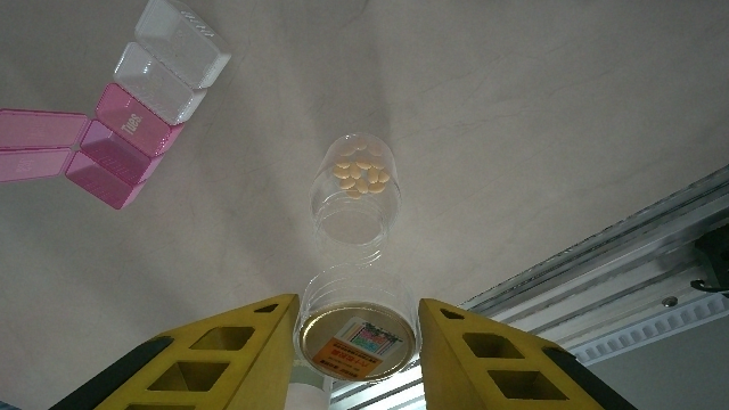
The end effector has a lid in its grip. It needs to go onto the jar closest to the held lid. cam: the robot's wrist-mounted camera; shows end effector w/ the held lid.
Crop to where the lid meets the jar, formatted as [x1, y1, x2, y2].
[230, 160, 450, 380]
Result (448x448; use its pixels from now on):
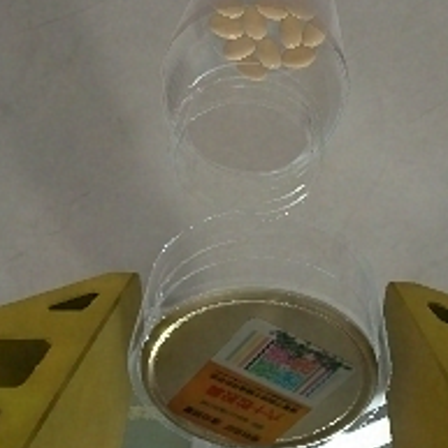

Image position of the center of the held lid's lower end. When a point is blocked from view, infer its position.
(263, 300)

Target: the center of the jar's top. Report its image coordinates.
(243, 163)

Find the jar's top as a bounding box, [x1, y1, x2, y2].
[165, 96, 321, 223]

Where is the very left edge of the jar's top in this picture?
(165, 156)

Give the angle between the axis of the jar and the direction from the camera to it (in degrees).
36

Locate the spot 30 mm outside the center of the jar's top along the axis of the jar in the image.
(229, 268)

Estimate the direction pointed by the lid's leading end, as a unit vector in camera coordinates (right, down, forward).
[0.03, -0.45, 0.89]

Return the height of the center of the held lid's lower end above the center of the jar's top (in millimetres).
31.4

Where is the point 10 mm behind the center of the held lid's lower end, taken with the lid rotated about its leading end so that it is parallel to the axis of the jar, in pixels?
(260, 351)

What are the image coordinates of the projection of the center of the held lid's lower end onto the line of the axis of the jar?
(228, 274)

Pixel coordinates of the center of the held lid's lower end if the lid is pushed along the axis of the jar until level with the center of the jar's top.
(270, 185)

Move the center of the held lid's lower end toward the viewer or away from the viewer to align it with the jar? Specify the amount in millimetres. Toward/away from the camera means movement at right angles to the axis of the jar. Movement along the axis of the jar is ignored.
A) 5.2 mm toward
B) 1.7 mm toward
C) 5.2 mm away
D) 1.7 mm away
A

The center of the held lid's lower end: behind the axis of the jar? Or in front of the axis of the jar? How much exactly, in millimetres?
5.2 mm behind

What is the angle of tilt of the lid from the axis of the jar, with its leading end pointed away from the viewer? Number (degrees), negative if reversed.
+2
